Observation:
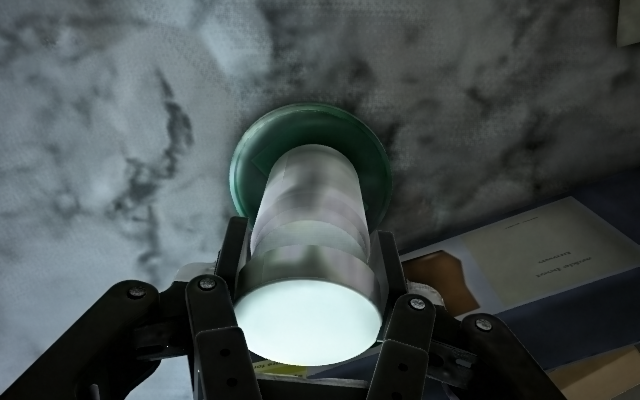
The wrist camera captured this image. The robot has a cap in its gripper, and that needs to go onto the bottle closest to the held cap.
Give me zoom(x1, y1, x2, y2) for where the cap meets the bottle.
zoom(190, 150, 410, 370)
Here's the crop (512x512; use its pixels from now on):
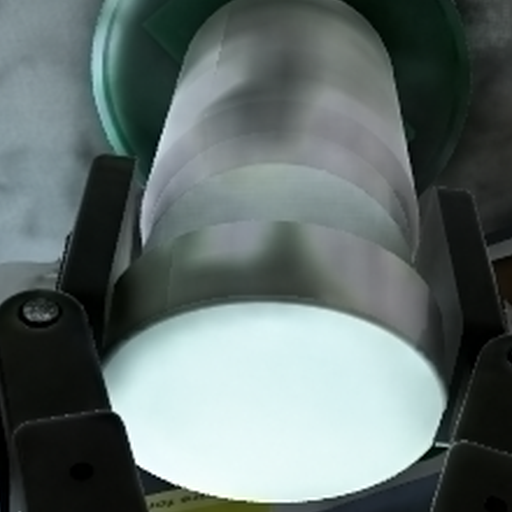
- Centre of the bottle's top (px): (277, 289)
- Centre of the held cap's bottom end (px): (272, 334)
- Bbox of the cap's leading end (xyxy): [103, 219, 443, 429]
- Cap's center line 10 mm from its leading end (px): (270, 392)
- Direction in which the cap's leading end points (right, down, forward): [0.01, -0.67, 0.74]
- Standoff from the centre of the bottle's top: 12.4 mm
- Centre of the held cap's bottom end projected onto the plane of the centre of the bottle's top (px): (275, 290)
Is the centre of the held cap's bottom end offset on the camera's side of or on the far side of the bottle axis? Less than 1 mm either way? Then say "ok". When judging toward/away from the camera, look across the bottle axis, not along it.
ok
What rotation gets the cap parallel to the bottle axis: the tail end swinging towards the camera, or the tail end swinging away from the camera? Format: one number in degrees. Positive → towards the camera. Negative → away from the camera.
20
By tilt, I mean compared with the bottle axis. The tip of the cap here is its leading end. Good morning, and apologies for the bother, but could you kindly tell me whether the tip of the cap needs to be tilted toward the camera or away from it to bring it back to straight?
Away
